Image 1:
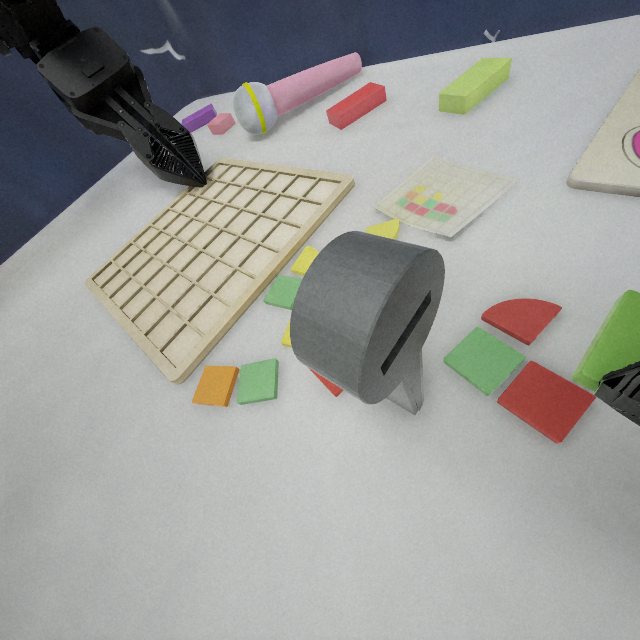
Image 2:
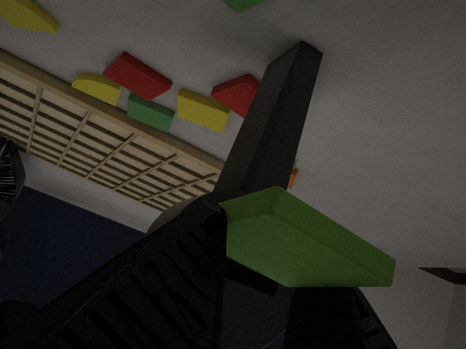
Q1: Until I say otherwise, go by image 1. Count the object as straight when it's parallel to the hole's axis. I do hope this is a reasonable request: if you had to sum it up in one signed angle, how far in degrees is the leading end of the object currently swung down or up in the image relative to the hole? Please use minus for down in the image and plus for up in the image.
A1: +8°
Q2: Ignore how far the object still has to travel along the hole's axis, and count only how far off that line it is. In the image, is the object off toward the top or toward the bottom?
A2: Top
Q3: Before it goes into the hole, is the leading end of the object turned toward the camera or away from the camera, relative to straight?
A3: toward
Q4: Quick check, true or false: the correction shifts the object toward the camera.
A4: True
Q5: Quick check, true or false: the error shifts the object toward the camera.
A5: False
